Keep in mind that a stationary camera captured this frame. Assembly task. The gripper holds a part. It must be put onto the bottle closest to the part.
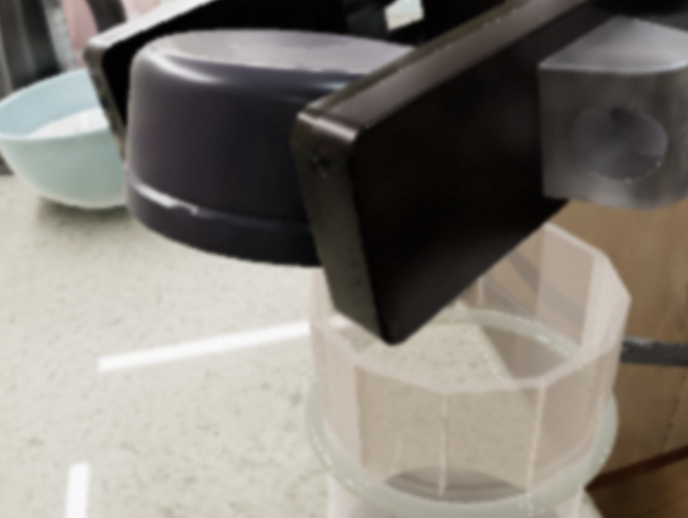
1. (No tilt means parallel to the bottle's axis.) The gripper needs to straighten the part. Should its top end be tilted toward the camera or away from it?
toward
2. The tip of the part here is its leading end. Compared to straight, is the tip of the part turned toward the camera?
Yes
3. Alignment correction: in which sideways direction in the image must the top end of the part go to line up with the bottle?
Left
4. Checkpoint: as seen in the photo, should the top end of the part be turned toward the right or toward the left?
left
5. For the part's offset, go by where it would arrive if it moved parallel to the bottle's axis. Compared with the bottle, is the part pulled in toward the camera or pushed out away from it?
Pushed out
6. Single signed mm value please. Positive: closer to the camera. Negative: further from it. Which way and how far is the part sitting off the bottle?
-11
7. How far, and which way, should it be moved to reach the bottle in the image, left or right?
19 mm right
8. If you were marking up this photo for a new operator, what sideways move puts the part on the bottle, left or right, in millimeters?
Right, 19 mm
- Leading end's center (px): (299, 196)
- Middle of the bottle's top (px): (468, 284)
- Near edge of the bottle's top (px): (492, 394)
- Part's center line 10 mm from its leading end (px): (305, 114)
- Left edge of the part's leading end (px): (131, 182)
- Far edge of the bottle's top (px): (451, 209)
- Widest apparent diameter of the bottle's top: 319 px
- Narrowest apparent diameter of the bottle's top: 184 px
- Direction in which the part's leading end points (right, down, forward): [-0.09, 0.91, 0.40]
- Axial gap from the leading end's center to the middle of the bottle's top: 6 mm
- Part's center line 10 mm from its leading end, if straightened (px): (291, 117)
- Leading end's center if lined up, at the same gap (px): (470, 233)
